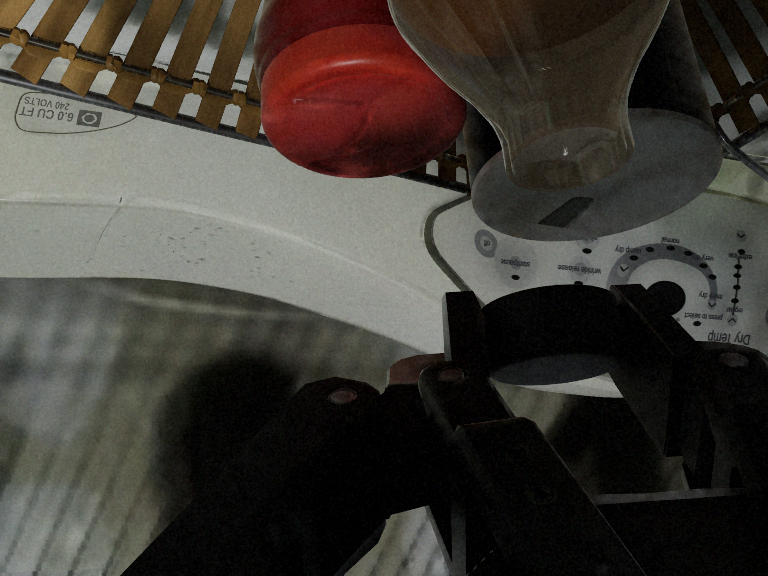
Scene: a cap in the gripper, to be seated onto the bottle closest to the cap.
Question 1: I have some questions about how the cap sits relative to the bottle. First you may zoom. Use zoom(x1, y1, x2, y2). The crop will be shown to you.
zoom(338, 90, 768, 520)
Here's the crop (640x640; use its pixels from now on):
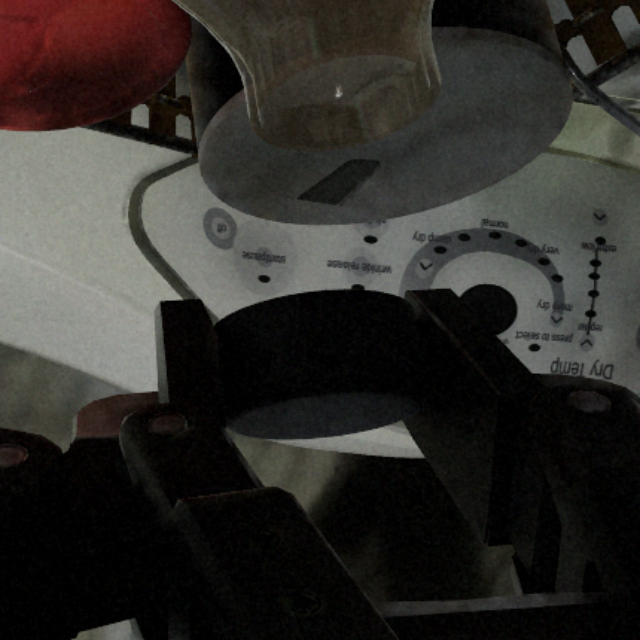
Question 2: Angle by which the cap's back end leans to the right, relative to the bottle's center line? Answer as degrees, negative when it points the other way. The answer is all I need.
0
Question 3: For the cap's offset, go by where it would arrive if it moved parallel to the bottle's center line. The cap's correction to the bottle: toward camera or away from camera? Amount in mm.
Toward camera, 18 mm.
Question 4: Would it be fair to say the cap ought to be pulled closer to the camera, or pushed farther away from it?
pulled
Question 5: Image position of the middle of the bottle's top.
(344, 105)
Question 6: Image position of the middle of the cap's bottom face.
(309, 325)
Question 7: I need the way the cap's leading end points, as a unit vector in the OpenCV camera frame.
[-0.05, -0.93, 0.36]
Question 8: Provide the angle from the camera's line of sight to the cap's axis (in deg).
72
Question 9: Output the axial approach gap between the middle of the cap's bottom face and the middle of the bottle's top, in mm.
25
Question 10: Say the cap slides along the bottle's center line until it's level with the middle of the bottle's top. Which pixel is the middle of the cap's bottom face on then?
(287, 174)
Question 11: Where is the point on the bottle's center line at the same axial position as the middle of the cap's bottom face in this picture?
(372, 270)
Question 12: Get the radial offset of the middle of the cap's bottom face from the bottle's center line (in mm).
20
